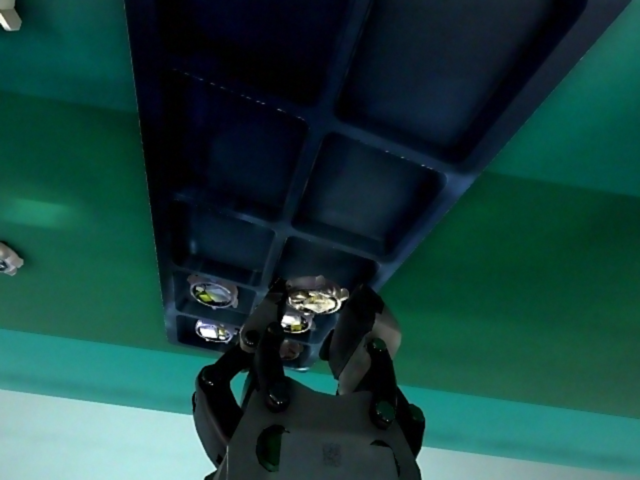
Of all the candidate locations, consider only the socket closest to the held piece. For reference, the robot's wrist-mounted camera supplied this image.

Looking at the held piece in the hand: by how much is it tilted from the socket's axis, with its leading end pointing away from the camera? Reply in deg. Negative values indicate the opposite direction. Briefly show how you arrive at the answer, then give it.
If it were straight, the held piece would be seen about 54° from end-on
It's seen about 61° from end-on
Its tail end leans 61 - 54 = 7° away from the camera, so its leading end points towards the camera
Answer: -7
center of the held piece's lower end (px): (314, 289)
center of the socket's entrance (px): (319, 278)
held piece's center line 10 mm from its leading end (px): (313, 303)
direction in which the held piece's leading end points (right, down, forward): [0.09, -0.77, 0.63]
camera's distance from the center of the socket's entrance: 18.8 cm

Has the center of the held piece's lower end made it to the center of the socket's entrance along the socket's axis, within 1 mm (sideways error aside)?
no
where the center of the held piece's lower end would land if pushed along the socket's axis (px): (316, 277)
